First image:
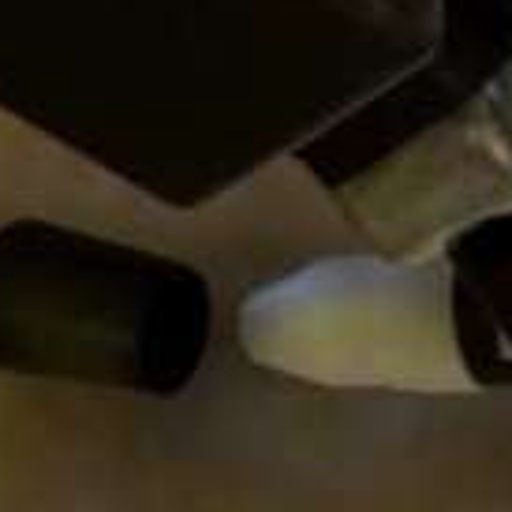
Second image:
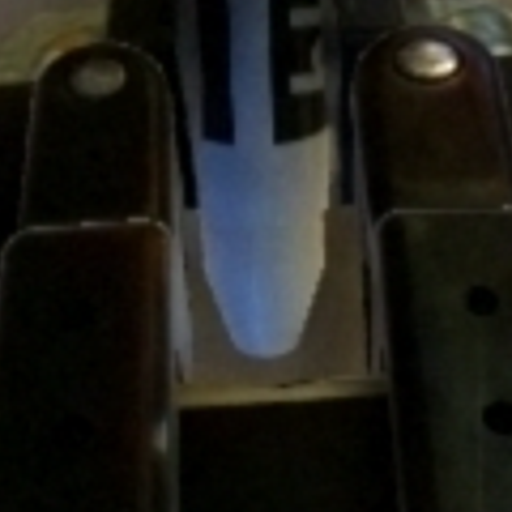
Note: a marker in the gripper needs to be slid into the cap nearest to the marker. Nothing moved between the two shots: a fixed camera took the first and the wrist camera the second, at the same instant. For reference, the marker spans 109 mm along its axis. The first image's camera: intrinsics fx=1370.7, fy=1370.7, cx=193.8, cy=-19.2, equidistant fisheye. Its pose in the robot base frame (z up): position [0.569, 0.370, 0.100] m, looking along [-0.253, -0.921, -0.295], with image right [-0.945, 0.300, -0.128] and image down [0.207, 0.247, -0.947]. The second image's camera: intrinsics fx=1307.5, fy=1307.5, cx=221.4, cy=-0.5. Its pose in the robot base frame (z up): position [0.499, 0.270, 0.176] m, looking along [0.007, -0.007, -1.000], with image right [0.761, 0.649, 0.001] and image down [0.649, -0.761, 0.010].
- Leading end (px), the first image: (259, 327)
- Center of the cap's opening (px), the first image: (175, 332)
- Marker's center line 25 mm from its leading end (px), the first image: (456, 313)
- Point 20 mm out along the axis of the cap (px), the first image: (335, 366)
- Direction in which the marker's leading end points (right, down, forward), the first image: [-0.81, 0.19, 0.56]
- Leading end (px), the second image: (266, 339)
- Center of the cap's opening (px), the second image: (327, 398)
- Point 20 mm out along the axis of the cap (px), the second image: (324, 233)
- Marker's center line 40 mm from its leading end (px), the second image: (255, 26)
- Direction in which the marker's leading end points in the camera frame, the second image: [0.04, 0.97, 0.25]
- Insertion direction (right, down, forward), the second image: [0.02, 1.00, 0.00]
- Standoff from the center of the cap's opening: 7 mm
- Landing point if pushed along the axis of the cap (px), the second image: (267, 393)
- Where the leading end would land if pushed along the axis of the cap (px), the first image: (209, 317)
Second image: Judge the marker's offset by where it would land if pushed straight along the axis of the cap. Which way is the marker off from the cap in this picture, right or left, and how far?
Left, 7 mm
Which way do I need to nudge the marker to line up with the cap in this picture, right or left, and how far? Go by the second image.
Right, 7 mm
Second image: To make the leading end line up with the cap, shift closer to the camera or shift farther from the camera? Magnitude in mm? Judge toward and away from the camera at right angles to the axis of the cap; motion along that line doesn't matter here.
Closer, 2 mm
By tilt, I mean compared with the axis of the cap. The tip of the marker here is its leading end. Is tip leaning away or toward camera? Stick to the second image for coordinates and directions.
away
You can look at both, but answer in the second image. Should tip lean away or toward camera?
toward
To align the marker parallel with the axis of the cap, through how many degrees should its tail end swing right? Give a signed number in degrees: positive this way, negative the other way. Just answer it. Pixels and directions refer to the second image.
1
